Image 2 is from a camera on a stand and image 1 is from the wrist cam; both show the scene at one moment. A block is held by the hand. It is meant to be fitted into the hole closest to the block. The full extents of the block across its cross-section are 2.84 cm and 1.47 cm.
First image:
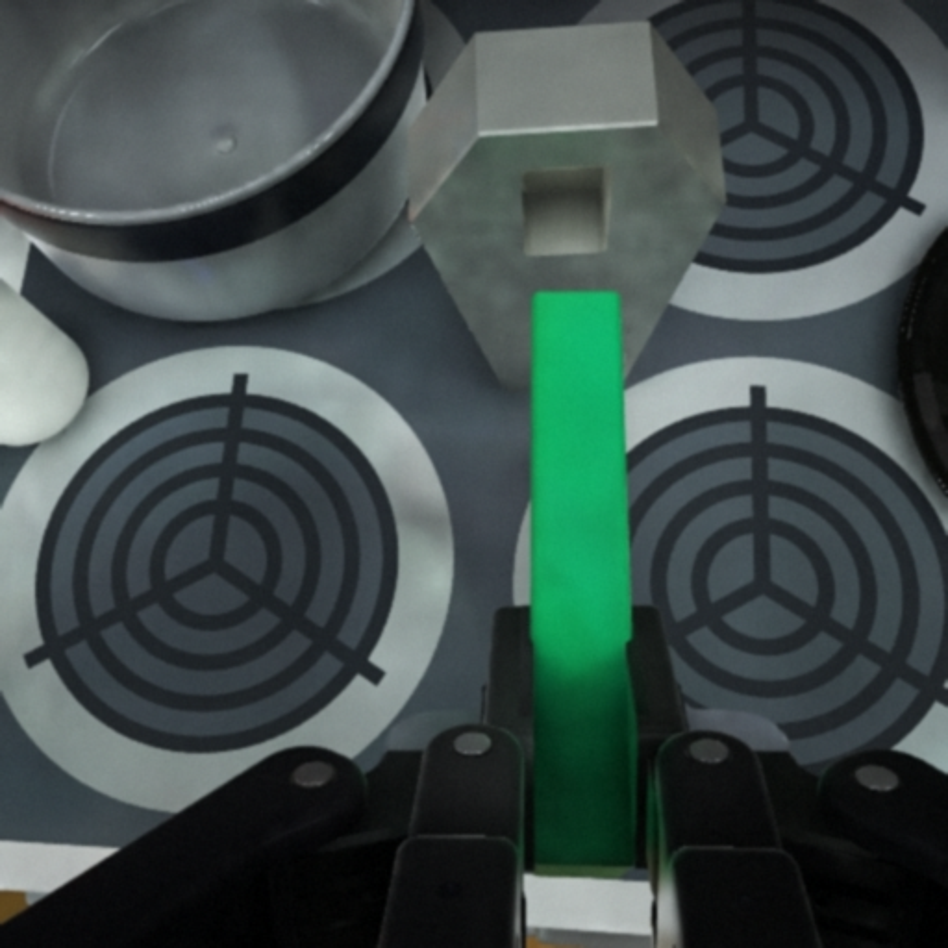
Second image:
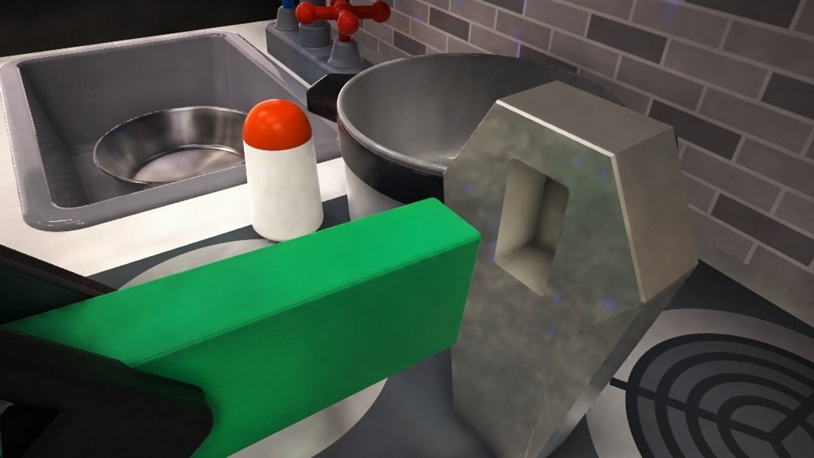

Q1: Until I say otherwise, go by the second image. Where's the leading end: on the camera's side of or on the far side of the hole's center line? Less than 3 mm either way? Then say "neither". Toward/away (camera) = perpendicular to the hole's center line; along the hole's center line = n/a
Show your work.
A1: The second image: leading end at (447, 271), hole at (527, 229)
The first image: leading end at (572, 332), hole at (566, 213)
Let g be the gap along the axis, d the offset away from the second image's camera, and s the offset downward in the second image
s ≈ 0.1 mm
In the second image it looks 17.8 mm out along the axis: 0.74 g + 0.67 d = 17.8
In the first image it looks 0.0 mm across the axis (right is positive): -0.66 d + 0.75 s = 0.0
Solving: g = 24.0 mm, d = 0.1 mm
Answer: neither
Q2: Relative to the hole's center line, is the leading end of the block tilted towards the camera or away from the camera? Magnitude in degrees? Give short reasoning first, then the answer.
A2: Leading end at (447, 271)
50 mm back along its center line: (194, 372)
If it were straight, that would be at (203, 398)
The difference has a component of 1.5 px towards the camera
At about 0.79 px/mm, that's 1.5 / 0.79 = 1.9 mm
Its back end leans asin(1.9 / 50) = 2° that way, so its leading end points away from the camera
Answer: away, 2°
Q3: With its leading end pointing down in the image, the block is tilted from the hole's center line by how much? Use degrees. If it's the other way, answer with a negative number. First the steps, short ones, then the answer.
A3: Leading end at (447, 271)
50 mm back along its center line: (194, 372)
If it were straight, that would be at (203, 398)
The difference has a component of 27.2 px up in the image
At about 6.61 px/mm, that's 27.2 / 6.61 = 4.1 mm
Its back end leans asin(4.1 / 50) = 5° that way, so its leading end points down in the image
Answer: 5
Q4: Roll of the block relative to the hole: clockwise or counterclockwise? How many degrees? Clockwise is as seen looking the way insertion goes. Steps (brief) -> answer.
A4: Across its leading end, its midline runs from (425, 251) to (471, 293)
Matched to the hole, that would run from (425, 252) to (471, 292)
So it's rolled about 1° clockwise
Answer: clockwise, 1°
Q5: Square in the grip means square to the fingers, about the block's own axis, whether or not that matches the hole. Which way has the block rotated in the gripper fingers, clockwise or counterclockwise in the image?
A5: Clockwise
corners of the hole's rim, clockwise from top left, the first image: (520, 169), (614, 163), (606, 252), (524, 256)
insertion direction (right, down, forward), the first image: [-0.02, -0.95, 0.32]
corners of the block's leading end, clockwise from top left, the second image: (434, 193), (486, 233), (459, 345), (416, 302)
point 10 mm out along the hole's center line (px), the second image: (496, 245)
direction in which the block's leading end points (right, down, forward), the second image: [0.80, -0.26, 0.53]
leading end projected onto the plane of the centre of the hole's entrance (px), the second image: (527, 229)
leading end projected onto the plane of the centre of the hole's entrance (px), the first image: (566, 213)
